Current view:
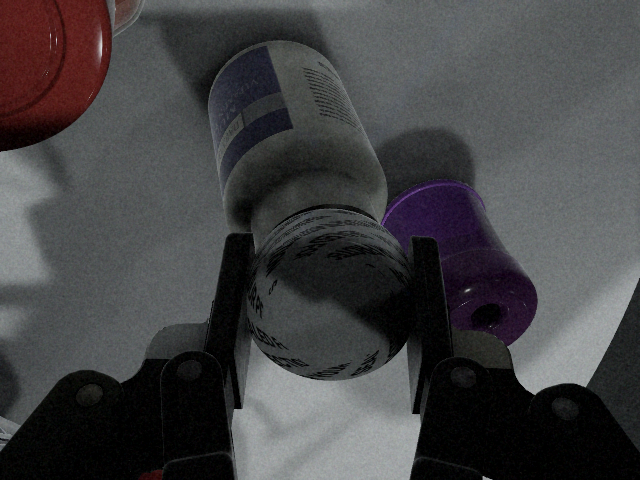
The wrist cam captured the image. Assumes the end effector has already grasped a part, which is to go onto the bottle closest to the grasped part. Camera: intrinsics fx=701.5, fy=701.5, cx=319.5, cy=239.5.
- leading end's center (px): (330, 278)
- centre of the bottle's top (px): (323, 255)
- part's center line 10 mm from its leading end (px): (329, 299)
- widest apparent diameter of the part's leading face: 157 px
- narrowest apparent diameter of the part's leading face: 135 px
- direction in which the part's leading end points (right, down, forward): [0.04, -0.45, 0.89]
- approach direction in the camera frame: [-0.20, -0.64, 0.75]
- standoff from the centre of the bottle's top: 8.3 mm
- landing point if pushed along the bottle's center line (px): (324, 256)

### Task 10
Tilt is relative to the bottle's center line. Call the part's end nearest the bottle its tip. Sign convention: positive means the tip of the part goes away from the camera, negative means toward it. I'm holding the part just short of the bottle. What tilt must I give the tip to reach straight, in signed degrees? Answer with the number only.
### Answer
-17

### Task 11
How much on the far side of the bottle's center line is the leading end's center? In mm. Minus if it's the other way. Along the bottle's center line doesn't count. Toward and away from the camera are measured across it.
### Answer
0.3

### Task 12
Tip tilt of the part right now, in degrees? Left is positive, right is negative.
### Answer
-10°

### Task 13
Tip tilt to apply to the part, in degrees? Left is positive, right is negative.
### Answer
+10°
